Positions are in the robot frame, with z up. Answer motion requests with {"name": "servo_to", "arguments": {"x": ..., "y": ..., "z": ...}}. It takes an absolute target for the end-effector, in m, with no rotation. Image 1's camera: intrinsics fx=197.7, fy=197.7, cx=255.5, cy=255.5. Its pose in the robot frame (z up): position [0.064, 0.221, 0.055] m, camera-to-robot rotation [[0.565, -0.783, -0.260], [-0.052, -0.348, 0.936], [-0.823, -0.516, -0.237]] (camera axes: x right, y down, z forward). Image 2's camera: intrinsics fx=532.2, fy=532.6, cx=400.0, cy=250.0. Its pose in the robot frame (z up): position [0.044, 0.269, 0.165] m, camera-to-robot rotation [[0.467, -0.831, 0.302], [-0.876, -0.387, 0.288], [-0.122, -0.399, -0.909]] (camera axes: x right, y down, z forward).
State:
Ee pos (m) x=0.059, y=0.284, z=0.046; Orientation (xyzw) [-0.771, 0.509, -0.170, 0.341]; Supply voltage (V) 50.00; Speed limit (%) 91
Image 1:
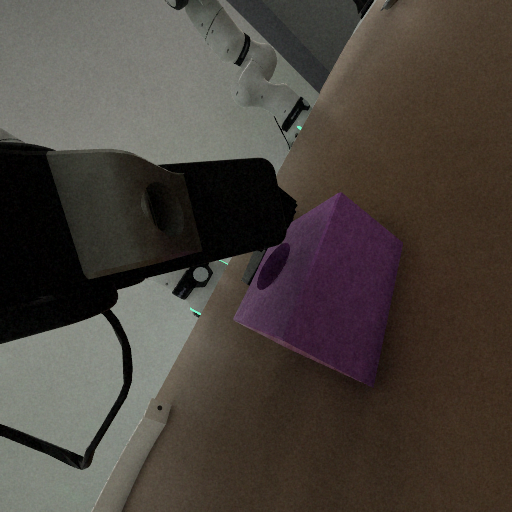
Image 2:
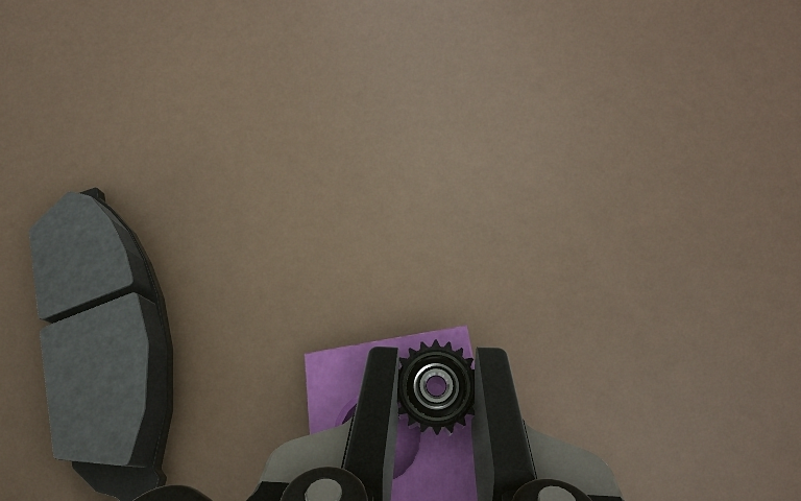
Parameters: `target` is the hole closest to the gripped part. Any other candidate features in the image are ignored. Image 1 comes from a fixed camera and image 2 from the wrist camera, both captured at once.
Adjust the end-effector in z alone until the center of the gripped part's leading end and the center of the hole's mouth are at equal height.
{"name": "servo_to", "arguments": {"x": 0.059, "y": 0.284, "z": 0.036}}
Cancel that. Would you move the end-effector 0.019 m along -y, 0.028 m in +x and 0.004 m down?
{"name": "servo_to", "arguments": {"x": 0.087, "y": 0.265, "z": 0.042}}
